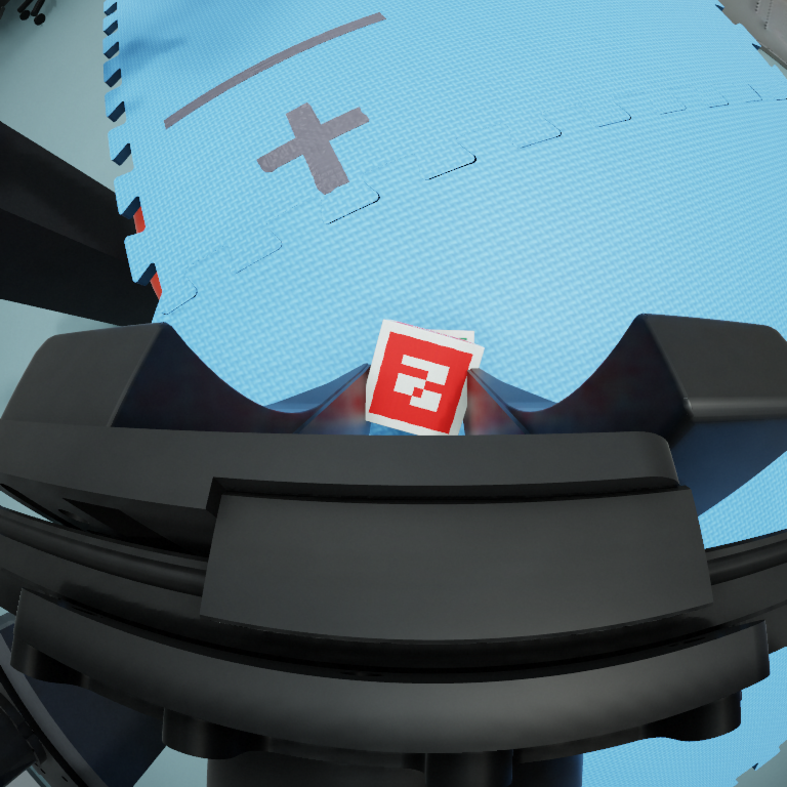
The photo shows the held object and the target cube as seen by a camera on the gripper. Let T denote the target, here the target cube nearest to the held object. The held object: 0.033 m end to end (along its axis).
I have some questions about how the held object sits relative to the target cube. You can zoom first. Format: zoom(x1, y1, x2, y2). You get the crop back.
zoom(330, 270, 500, 440)
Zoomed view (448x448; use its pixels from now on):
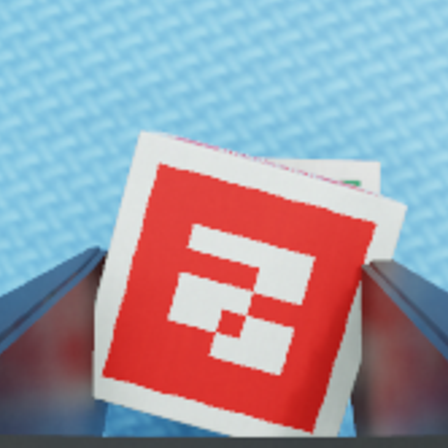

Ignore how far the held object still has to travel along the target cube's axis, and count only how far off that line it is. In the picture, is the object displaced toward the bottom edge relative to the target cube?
Yes

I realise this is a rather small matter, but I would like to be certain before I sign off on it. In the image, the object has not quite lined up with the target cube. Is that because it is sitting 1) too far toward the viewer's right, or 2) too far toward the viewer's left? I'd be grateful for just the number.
2

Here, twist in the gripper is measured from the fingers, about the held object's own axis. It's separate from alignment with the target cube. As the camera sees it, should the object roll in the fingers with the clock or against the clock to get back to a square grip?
against the clock

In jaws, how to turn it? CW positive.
-16°

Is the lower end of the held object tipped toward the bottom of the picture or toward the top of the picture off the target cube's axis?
up

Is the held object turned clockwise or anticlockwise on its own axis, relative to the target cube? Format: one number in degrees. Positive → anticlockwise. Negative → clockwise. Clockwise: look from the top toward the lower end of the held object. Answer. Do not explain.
-14

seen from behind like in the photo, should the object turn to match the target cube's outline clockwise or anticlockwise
anticlockwise

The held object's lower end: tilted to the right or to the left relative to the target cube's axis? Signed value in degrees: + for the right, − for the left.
-1

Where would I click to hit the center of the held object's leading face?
(236, 266)

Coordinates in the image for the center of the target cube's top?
(272, 263)

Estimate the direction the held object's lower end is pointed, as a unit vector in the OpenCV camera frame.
[0.06, -0.18, 0.98]

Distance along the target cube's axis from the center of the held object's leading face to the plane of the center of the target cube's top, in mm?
Hard to tell when looking along the axis: probably 0 to 7 mm. A side view would help.

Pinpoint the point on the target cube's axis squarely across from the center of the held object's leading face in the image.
(272, 262)

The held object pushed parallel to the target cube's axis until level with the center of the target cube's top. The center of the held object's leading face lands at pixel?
(237, 268)

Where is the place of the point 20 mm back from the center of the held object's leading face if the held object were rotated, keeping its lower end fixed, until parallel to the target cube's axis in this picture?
(233, 256)

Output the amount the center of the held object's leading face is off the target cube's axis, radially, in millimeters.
5.3
